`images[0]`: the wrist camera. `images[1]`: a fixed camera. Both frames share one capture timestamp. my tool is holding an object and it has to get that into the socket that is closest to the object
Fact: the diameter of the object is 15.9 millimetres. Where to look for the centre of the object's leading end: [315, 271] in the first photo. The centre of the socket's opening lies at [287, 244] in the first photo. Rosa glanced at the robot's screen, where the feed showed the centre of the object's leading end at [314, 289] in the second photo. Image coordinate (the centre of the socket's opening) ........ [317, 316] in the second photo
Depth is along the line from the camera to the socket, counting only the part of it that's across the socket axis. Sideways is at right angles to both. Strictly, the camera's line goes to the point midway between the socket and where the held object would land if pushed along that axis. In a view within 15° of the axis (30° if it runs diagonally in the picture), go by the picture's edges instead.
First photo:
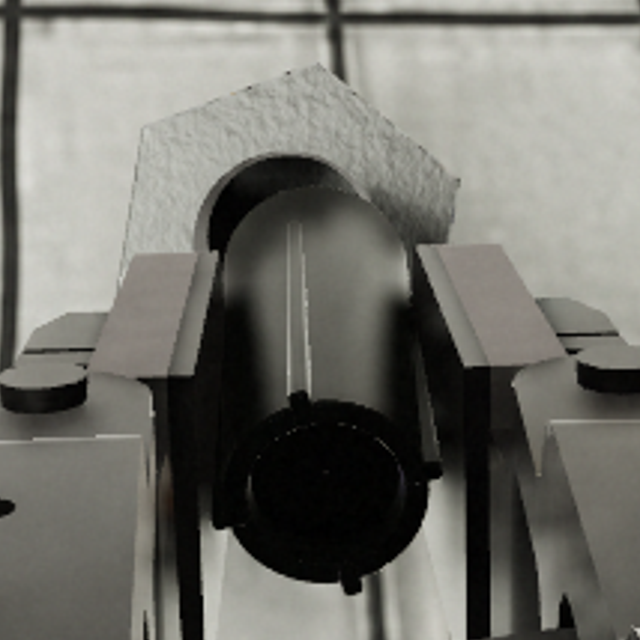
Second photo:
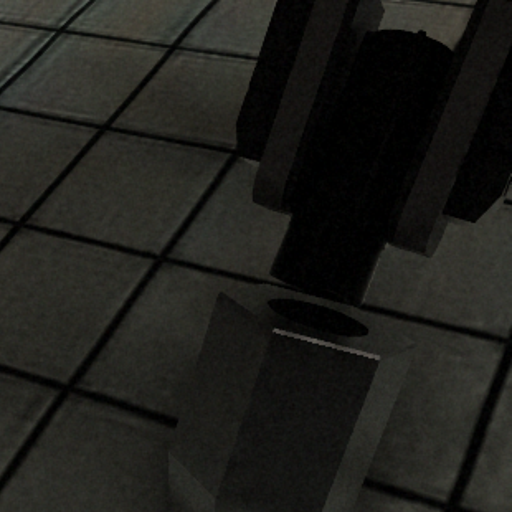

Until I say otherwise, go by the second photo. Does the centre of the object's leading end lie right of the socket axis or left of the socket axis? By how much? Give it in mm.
left, 2.0 mm
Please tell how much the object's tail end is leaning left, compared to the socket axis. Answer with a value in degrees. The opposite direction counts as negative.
-3
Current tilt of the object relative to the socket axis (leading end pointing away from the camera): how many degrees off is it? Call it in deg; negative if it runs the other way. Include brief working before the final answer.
If it were straight, the object would be seen about 78° from end-on
It's seen about 96° from end-on
Its tail end leans 96 - 78 = 18° away from the camera, so its leading end points towards the camera
Answer: -18
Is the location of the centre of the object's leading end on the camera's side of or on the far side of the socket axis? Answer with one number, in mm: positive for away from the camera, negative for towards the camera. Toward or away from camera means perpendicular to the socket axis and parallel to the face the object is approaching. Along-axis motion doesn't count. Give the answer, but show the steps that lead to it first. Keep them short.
Leading end at [314, 289], socket at [317, 316]
Gap along the axis ≈ 3.5 mm
Pushed straight in, it lands at [307, 309]
Its miss has a component of 3.8 px away from the camera
Scale that way ≈ 1.42 px/mm
Offset = 3.8 / 1.42 = 2.7 mm
Answer: +2.7
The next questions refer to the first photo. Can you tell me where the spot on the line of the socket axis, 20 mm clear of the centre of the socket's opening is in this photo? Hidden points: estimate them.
[284, 253]
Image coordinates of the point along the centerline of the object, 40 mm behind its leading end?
[325, 485]
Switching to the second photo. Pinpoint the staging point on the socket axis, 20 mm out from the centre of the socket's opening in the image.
[360, 197]
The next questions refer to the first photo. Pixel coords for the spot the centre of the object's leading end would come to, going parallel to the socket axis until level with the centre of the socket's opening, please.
[314, 269]
